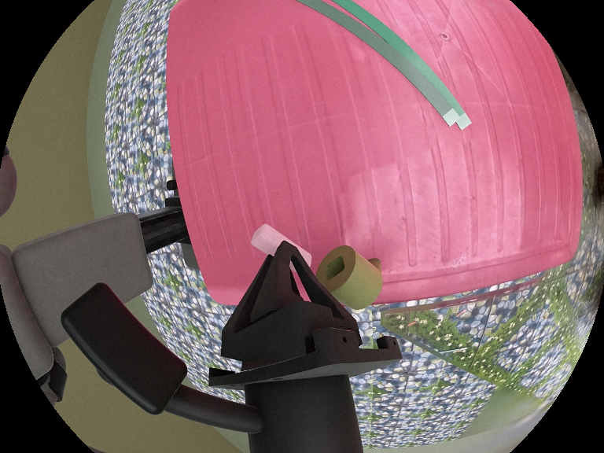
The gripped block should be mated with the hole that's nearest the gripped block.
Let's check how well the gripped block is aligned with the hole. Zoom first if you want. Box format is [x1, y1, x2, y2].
[250, 210, 380, 340]
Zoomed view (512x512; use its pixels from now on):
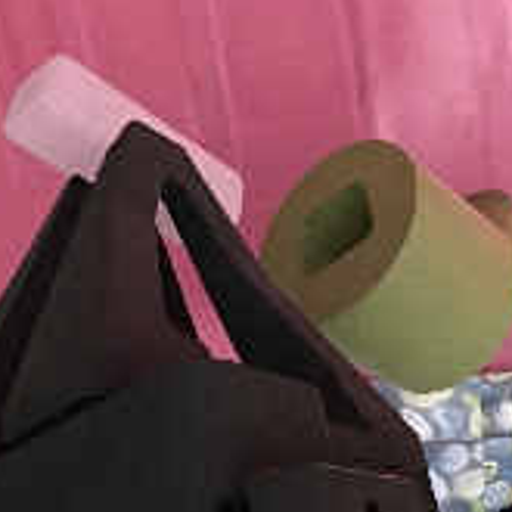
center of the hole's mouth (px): [332, 229]
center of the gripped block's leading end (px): [219, 216]
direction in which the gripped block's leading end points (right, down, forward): [0.73, 0.55, 0.41]
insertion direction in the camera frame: [0.73, 0.56, 0.40]
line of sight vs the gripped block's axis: 59°
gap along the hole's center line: 26.9 mm
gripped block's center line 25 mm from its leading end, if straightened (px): [128, 156]
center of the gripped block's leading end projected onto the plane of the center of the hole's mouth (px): [304, 271]
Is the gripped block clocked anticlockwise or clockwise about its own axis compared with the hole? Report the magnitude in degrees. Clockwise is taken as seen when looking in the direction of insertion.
12° clockwise
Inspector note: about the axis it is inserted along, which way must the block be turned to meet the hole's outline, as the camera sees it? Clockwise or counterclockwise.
counterclockwise
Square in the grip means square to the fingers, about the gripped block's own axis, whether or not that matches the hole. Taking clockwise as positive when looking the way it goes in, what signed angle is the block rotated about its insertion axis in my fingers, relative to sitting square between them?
9°
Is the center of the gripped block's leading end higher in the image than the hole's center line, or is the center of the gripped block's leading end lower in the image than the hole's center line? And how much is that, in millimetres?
11.7 mm lower
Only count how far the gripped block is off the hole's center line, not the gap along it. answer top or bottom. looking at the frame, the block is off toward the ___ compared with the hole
bottom
